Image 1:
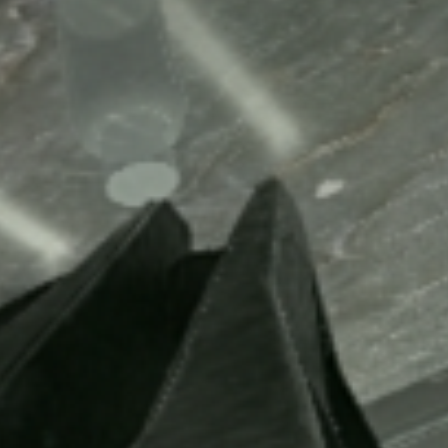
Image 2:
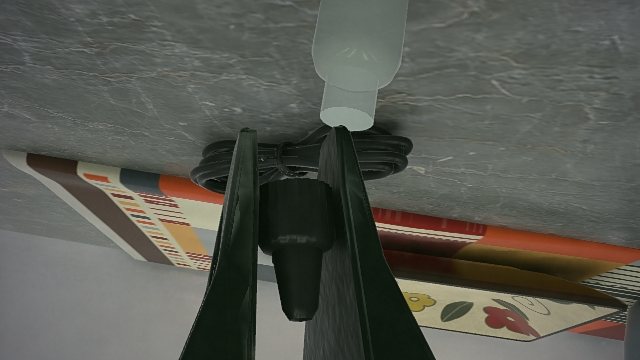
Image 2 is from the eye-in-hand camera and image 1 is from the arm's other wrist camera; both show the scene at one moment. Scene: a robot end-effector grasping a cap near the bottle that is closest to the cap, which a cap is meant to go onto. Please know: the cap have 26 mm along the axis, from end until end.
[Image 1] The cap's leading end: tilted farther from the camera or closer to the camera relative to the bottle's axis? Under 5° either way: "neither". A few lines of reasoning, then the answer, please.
Leading end at [219, 268]
10 mm back along its center line: [222, 331]
If it were straight, that would be at [233, 326]
The difference has a component of 4.0 px farther from the camera
At about 3.12 px/mm, that's 4.0 / 3.12 = 1.3 mm
Its rear end leans asin(1.3 / 10) = 7° that way, so its leading end points closer to the camera
=> closer
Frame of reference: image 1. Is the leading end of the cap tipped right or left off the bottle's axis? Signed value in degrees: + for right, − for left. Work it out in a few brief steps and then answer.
Leading end at [219, 268]
10 mm back along its center line: [222, 331]
If it were straight, that would be at [233, 326]
The difference has a component of 11.9 px left
At about 6.96 px/mm, that's 11.9 / 6.96 = 1.7 mm
Its rear end leans asin(1.7 / 10) = 10° that way, so its leading end points right
=> +10
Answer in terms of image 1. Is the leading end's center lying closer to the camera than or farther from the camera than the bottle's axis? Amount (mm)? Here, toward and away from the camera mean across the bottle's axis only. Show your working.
Image 1: leading end at [219, 268], bottle at [142, 184]
Image 2: leading end at [294, 191], bottle at [346, 119]
Let g be the gap along the axis, d the offset away from image 1's camera, and s the offset to the right in image 1
s ≈ 8.8 mm
In image 1 it looks 14.3 mm out along the axis: 0.81 g + 0.59 d - 0.02 s = 14.3
In image 2 it looks 15.7 mm out along the axis: 0.9 g - 0.37 d - 0.2 s = 15.7
Solving: g = 18.8 mm, d = -1.3 mm
=> 1.3 mm closer
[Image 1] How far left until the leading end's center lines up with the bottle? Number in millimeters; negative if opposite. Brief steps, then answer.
Leading end at [219, 268], bottle at [142, 184]
Gap along the axis ≈ 18.9 mm
Pushed straight on, it lands at [195, 168]
Its miss has a component of 55.0 px right
Scale that way ≈ 6.26 px/mm
Offset = 55.0 / 6.26 = 8.8 mm
=> +8.8
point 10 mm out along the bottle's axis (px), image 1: [152, 236]
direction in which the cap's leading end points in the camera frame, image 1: [-0.05, -0.88, 0.47]
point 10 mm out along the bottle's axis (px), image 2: [340, 162]
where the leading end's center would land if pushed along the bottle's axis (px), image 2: [308, 107]
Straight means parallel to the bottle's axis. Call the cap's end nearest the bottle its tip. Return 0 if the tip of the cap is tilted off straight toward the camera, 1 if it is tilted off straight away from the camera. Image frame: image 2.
1
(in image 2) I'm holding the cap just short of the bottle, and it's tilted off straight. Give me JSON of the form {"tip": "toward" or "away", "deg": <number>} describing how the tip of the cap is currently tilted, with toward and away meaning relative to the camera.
{"tip": "away", "deg": 2}
